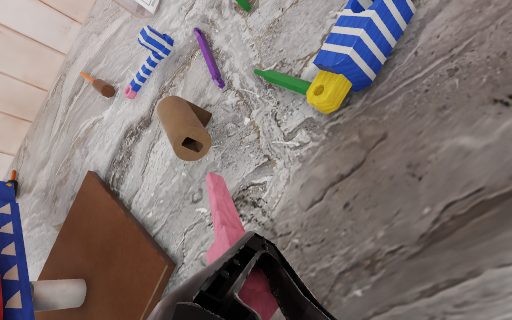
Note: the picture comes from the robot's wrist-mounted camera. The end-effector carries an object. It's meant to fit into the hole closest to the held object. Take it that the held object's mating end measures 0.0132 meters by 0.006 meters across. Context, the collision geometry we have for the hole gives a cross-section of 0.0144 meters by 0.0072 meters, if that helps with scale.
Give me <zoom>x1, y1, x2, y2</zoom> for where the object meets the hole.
<zoom>170, 120, 290, 240</zoom>
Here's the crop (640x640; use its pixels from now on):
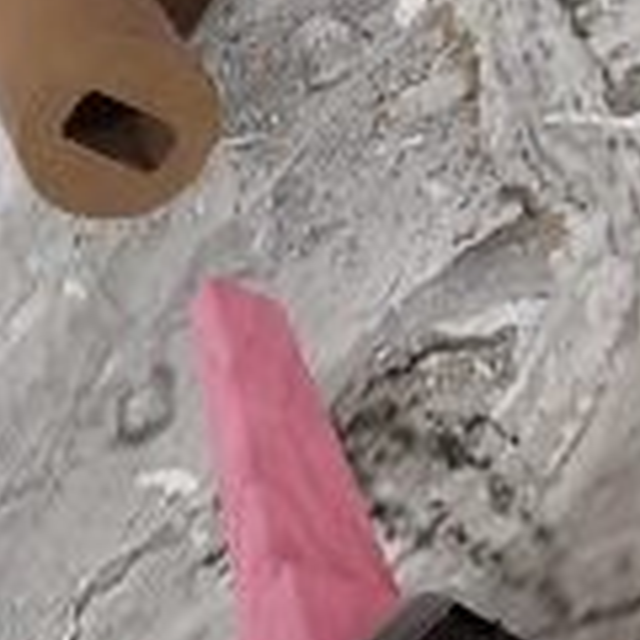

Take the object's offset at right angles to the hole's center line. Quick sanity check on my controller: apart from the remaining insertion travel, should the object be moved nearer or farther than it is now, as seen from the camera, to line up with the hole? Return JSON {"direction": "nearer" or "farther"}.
{"direction": "nearer"}

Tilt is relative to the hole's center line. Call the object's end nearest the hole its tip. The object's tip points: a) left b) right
b

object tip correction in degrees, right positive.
-7

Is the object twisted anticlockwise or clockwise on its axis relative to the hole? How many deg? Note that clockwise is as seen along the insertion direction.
5° anticlockwise

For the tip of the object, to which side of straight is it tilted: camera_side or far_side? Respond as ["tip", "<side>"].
["tip", "far_side"]

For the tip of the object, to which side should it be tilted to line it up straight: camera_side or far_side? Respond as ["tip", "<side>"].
["tip", "camera_side"]
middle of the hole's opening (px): (121, 132)
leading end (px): (235, 307)
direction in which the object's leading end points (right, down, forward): [-0.26, -0.43, 0.86]
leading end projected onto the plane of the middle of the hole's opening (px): (154, 170)
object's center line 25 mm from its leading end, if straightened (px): (316, 443)
